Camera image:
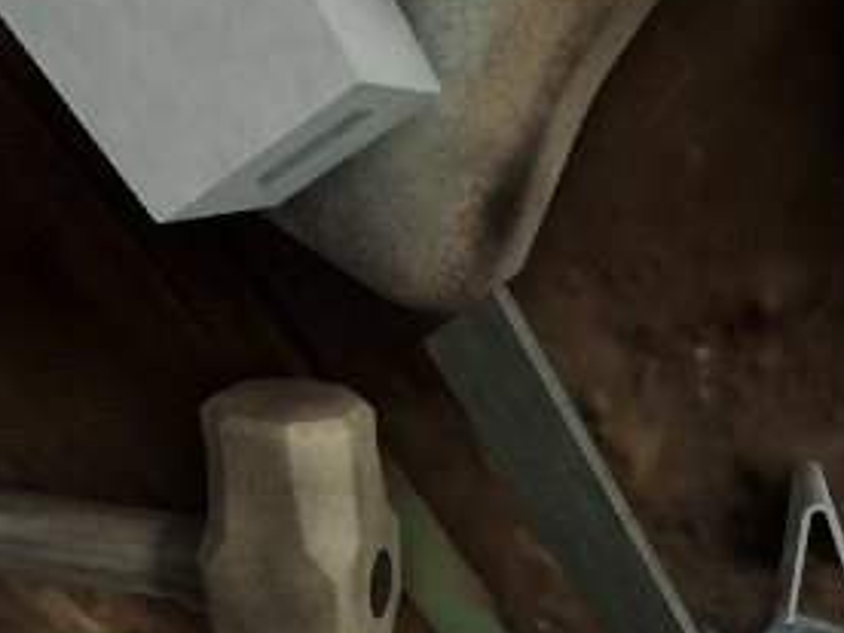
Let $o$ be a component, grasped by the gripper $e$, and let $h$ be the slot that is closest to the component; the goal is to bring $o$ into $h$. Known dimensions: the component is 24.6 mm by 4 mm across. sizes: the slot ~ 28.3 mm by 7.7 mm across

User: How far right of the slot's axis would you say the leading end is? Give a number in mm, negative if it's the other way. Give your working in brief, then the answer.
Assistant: Leading end at (461, 313), slot at (304, 153)
Gap along the axis ≈ 34.9 mm
Pushed straight in, it lands at (351, 125)
Its miss has a component of 54.7 px right
Scale that way ≈ 5.73 px/mm
Offset = 54.7 / 5.73 = 9.5 mm
Final answer: 9.5

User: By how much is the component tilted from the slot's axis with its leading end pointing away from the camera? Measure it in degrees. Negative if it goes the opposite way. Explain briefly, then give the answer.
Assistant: If it were straight, the component would be seen about 92° from end-on
It's seen about 82° from end-on
Its back end leans 92 - 82 = 10° closer to the camera, so its leading end points farther from the camera
Final answer: 10

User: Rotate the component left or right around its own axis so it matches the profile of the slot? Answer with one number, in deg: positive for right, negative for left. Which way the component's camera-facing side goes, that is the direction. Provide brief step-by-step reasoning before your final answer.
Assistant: Across its leading end, its midline runs from (427, 339) to (499, 285)
Matched to the slot, that would run from (414, 343) to (510, 282)
So it's rolled about 20° left
Final answer: 20

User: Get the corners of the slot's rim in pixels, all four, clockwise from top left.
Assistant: (234, 194), (354, 110), (375, 111), (260, 191)

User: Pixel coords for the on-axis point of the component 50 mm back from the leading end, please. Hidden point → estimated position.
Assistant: (585, 526)

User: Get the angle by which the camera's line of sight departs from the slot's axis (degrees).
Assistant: 78°

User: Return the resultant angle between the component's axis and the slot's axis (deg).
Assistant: 10°
